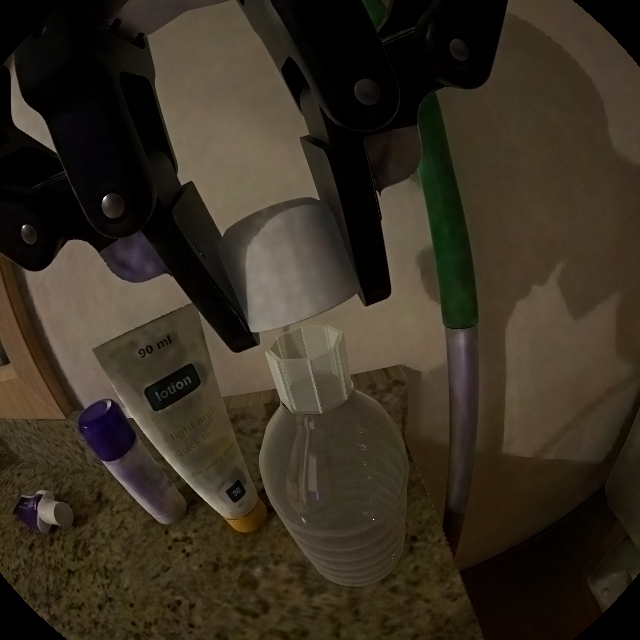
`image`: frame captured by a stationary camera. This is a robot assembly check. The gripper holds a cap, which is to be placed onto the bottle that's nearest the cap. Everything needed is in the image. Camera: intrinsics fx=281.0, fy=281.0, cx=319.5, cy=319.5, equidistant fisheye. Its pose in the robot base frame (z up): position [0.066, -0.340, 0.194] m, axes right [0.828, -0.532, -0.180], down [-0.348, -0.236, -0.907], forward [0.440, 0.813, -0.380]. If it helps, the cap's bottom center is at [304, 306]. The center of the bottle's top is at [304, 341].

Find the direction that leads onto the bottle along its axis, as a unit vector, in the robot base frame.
[0.00, 0.00, -1.00]
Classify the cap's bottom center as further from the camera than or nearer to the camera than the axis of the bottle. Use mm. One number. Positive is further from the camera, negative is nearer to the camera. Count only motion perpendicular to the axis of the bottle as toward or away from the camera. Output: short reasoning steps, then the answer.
Bottom at [304, 306], bottle at [304, 341]
Gap along the axis ≈ 13.7 mm
Pushed straight on, it lands at [315, 356]
Its miss has a component of 17.1 px nearer to the camera
Scale that way ≈ 1.7 px/mm
Offset = 17.1 / 1.7 = 10.1 mm
Answer: -10.1
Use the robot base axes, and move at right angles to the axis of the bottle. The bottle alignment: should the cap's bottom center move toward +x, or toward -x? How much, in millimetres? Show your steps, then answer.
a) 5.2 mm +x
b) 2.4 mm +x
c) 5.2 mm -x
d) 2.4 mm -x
Move to the right ≈ -2.0 mm, along [0.91, -0.42, 0.00]
Move further from the camera ≈ 10.0 mm, along [0.42, 0.91, 0.00]
x: -2.0 × 0.91 + 10.0 × 0.42 = 2.4 mm
Answer: b
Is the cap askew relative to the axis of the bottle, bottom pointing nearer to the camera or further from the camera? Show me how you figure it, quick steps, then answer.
If it were straight, the cap would be seen about 71° from end-on
It's seen about 79° from end-on
Its top leans 79 - 71 = 8° further from the camera, so its bottom points nearer to the camera
Answer: nearer
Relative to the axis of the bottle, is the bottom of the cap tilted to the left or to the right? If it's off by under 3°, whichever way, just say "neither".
right
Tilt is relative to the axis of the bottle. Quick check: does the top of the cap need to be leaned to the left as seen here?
No.
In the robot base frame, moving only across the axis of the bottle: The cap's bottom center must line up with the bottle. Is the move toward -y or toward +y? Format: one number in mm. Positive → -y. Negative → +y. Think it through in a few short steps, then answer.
Move to the right ≈ -2.0 mm, along [0.91, -0.42, 0.00]
Move further from the camera ≈ 10.0 mm, along [0.42, 0.91, 0.00]
y: -2.0 × -0.42 + 10.0 × 0.91 = 9.9 mm
Answer: -9.9
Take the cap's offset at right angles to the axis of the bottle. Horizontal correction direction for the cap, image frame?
left
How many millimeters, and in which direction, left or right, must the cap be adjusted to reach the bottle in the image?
2.0 mm, left
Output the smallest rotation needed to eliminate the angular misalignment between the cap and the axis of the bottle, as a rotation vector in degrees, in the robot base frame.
[11, 5, 0]
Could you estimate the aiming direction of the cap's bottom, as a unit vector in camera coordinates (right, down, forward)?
[0.35, 0.90, 0.25]
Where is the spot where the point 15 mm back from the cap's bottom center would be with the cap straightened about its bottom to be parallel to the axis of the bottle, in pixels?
[291, 244]
